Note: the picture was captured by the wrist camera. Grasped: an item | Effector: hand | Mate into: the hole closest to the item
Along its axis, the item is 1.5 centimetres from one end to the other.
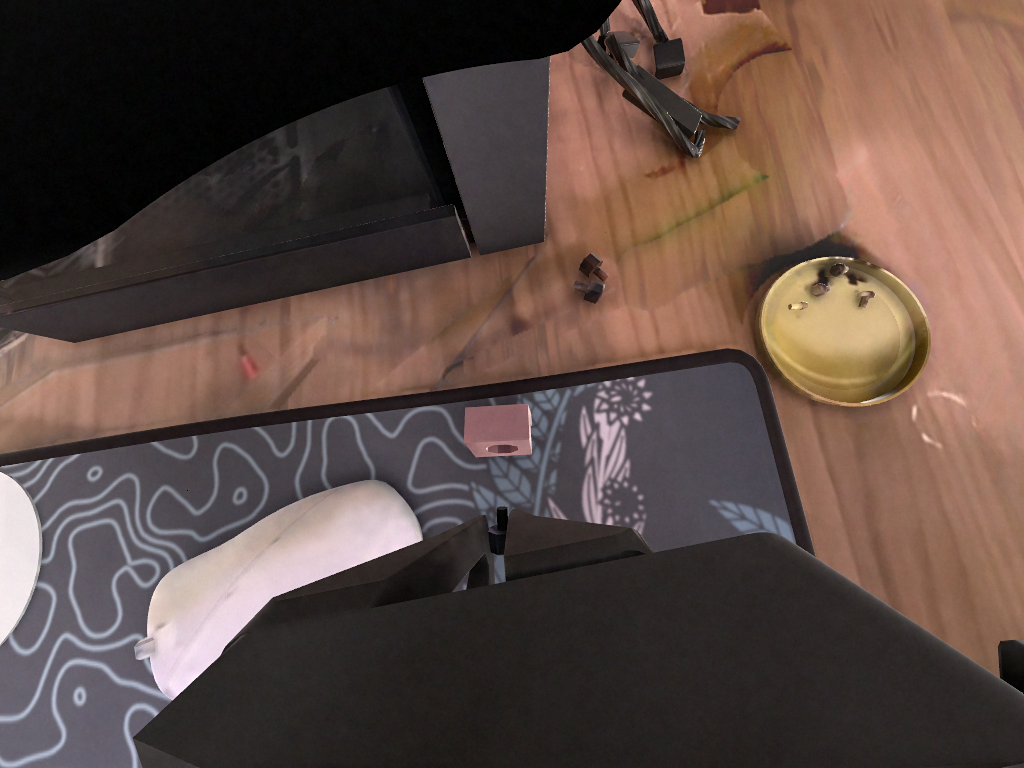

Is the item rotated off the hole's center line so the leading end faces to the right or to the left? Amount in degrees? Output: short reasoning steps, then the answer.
Leading end at (502, 508)
10 mm back along its center line: (503, 537)
If it were straight, that would be at (502, 540)
The difference has a component of 0.7 px to the right
At about 2.97 px/mm, that's 0.7 / 2.97 = 0.2 mm
Its tail end leans asin(0.2 / 10) = 1° that way, so its leading end points to the left
Final answer: 1° left

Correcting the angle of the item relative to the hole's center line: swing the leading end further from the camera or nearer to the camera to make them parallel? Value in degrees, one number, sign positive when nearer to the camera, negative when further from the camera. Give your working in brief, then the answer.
If it were straight, the item would be seen about 84° from end-on
It's seen about 107° from end-on
Its tail end leans 107 - 84 = 23° further from the camera, so its leading end points nearer to the camera
Final answer: -23

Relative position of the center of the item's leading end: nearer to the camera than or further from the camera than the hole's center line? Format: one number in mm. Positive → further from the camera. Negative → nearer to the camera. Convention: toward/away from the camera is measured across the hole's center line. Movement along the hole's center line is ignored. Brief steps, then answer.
Leading end at (502, 508), hole at (502, 449)
Gap along the axis ≈ 18.5 mm
Pushed straight in, it lands at (501, 455)
Its miss has a component of 5.8 px further from the camera
Scale that way ≈ 0.74 px/mm
Offset = 5.8 / 0.74 = 7.8 mm
Final answer: 7.8
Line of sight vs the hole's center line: 74°
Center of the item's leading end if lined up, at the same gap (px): (503, 505)
